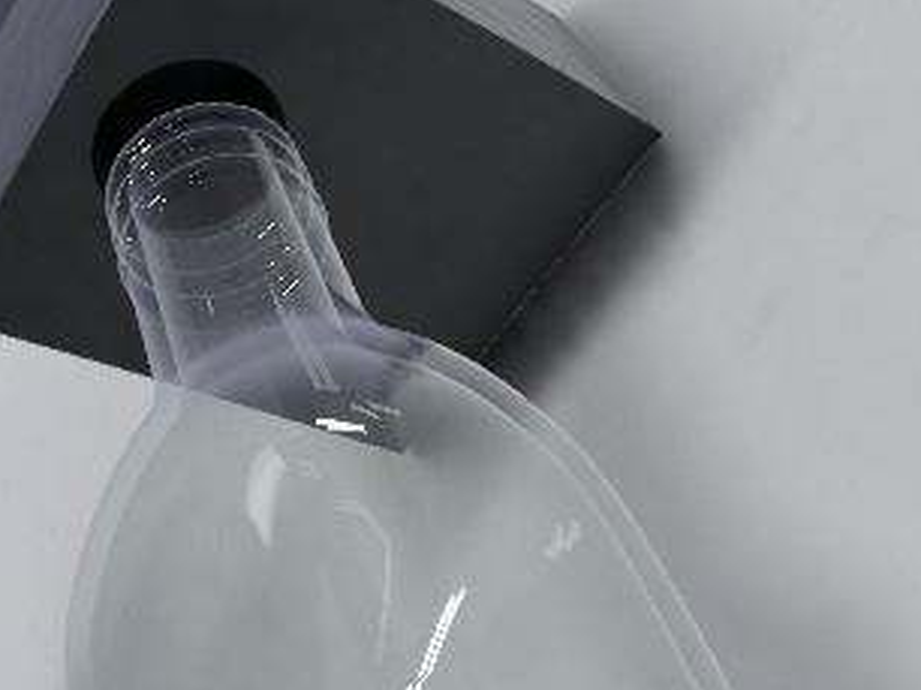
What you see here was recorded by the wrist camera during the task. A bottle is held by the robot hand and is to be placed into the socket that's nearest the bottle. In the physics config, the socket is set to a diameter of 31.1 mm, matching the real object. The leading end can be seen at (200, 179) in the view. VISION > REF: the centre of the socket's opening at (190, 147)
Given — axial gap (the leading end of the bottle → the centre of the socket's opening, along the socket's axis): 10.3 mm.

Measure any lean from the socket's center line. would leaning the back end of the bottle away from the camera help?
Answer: no
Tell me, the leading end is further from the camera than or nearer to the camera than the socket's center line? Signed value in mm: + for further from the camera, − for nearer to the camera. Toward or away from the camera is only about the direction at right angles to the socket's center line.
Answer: -0.2
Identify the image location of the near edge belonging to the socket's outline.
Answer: (161, 66)
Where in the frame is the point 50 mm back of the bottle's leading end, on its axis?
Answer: (282, 411)
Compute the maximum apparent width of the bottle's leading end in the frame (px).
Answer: 195 px
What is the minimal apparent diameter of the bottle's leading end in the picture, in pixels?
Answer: 150 px
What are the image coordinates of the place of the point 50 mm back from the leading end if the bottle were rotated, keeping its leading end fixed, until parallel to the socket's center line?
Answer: (276, 388)
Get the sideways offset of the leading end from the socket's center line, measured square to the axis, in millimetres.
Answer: 0.2 mm
